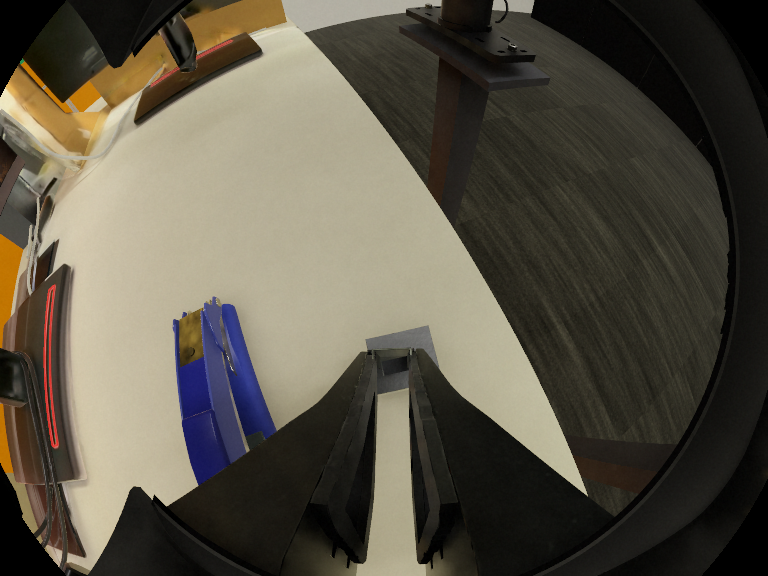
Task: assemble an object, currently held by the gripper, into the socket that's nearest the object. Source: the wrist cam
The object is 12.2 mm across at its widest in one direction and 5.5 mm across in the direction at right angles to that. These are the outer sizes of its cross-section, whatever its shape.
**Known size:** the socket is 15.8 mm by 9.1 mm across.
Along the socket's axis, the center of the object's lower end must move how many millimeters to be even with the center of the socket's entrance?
Unclear when looking along the axis: probably 0 to 14 mm. A side view would help.
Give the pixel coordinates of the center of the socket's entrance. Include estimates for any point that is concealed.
(398, 361)
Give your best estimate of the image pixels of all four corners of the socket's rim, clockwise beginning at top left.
(378, 355), (414, 347), (418, 367), (383, 375)
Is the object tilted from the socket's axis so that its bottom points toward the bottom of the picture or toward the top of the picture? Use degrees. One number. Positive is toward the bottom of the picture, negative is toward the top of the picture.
-5
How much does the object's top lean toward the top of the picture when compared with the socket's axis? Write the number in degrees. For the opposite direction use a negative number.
-5
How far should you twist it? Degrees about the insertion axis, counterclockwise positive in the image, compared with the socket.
+11
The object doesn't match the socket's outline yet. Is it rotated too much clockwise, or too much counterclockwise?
It's rotated too much clockwise.
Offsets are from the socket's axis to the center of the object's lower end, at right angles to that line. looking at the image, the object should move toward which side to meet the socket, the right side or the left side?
the right side
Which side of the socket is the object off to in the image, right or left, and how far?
Left, 2 mm
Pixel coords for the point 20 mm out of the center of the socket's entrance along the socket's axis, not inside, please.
(399, 355)
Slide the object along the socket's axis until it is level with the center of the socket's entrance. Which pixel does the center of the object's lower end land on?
(393, 363)
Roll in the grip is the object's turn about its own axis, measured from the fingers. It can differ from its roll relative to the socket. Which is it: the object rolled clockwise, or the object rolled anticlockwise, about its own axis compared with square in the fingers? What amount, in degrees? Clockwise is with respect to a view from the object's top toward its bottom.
anticlockwise, 1°
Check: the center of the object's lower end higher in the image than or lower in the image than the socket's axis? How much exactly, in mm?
0 mm
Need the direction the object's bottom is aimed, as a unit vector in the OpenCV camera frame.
[0.05, 0.29, 0.96]
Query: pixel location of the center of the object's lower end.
(393, 361)
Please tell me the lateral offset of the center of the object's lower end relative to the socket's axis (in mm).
2 mm
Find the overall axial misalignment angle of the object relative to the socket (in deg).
5°
